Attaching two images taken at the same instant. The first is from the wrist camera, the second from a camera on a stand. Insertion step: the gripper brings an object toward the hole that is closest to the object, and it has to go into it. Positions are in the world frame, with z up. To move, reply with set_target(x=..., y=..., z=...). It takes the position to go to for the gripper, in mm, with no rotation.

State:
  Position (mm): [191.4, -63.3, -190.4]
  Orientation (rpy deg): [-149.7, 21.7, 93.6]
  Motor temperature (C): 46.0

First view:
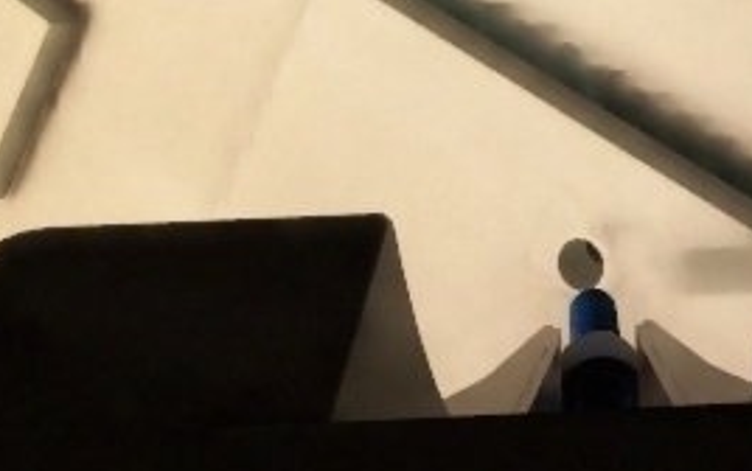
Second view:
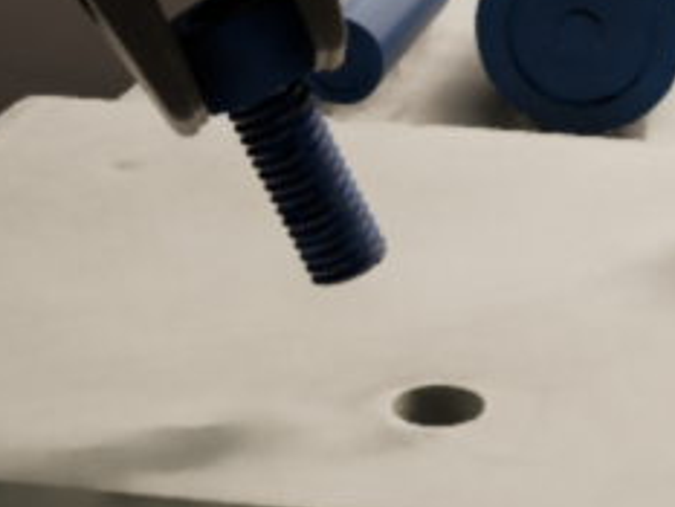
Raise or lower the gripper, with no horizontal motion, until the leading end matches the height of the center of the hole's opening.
set_target(x=191.4, y=-63.3, z=-204.9)
